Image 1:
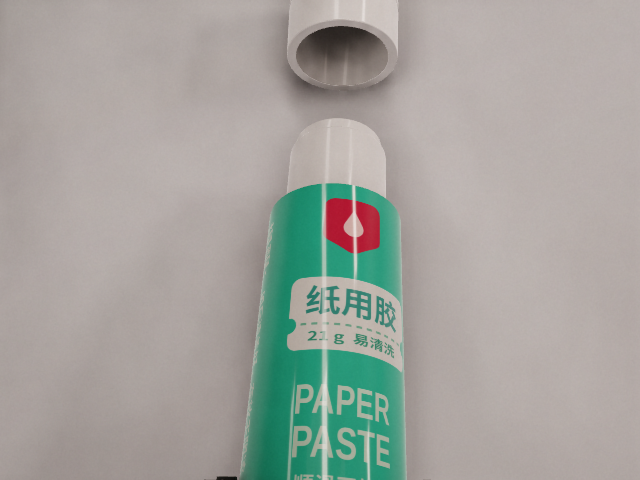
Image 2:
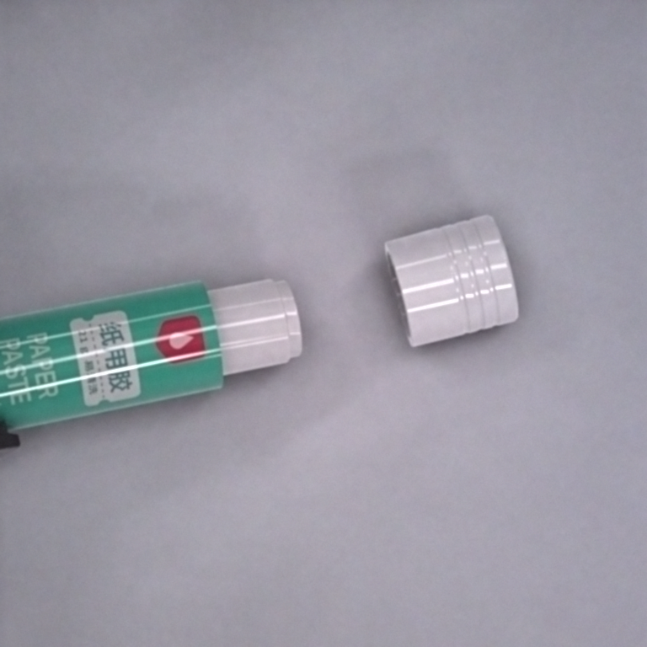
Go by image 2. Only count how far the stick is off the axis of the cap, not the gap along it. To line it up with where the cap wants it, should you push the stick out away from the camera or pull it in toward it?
Push out
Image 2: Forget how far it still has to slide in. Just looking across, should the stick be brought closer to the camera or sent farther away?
farther away
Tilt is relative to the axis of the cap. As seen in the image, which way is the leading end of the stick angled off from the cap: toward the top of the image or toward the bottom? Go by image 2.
bottom
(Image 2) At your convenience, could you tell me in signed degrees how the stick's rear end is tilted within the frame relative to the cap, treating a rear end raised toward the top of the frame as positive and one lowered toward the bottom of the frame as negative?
+3°
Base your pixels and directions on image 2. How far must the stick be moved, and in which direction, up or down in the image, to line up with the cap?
0.9 mm down
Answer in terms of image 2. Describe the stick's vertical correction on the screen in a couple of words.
Move it down
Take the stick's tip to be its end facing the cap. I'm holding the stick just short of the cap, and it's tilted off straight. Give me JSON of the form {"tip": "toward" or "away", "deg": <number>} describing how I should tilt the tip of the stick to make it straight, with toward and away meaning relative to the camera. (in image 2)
{"tip": "toward", "deg": 11}
